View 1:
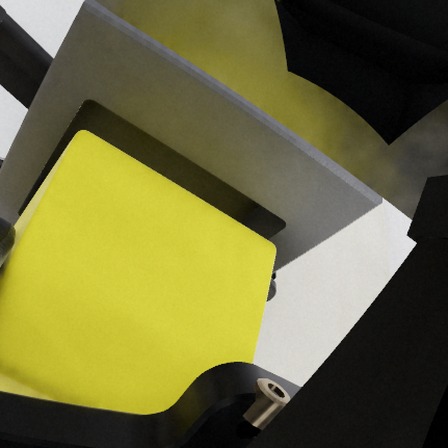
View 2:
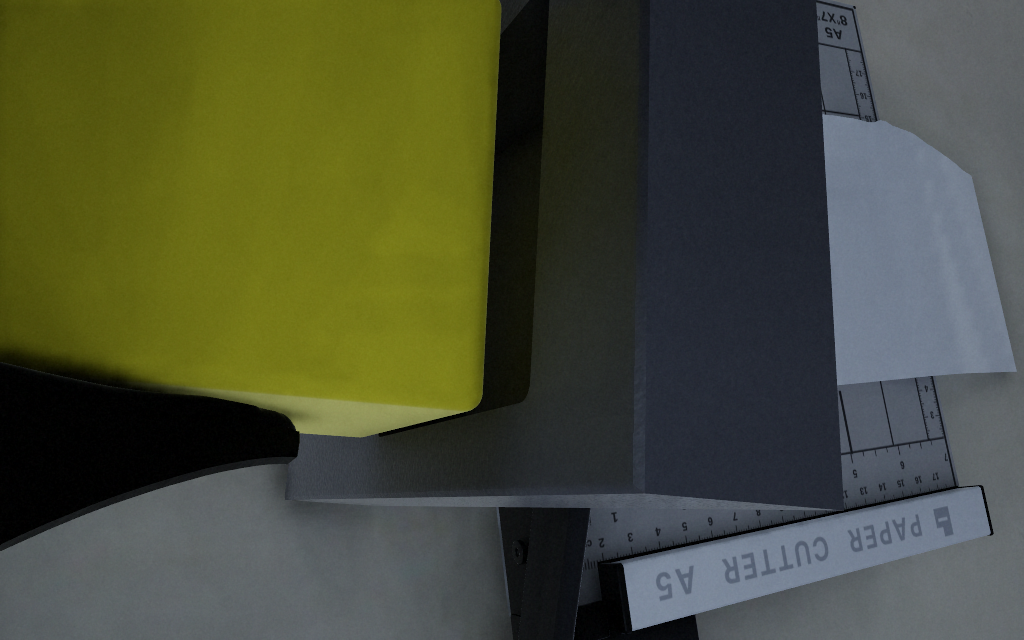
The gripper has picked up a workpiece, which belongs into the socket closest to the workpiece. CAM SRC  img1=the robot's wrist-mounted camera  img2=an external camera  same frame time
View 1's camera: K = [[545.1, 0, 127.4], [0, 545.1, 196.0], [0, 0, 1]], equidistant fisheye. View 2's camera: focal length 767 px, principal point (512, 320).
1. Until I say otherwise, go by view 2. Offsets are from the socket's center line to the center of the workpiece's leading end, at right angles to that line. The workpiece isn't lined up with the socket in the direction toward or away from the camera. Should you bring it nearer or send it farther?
Nearer
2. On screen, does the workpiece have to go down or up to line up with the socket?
Up
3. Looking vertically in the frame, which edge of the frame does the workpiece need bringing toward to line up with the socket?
The top edge
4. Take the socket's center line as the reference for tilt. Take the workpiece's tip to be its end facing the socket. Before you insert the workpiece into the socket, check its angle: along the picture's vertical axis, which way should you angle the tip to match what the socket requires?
Down
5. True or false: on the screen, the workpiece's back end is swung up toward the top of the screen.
False
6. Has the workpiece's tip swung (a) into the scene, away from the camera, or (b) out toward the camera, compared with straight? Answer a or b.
b
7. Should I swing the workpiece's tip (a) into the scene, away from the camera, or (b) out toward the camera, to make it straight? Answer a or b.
a
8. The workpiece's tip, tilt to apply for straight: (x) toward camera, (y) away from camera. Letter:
y
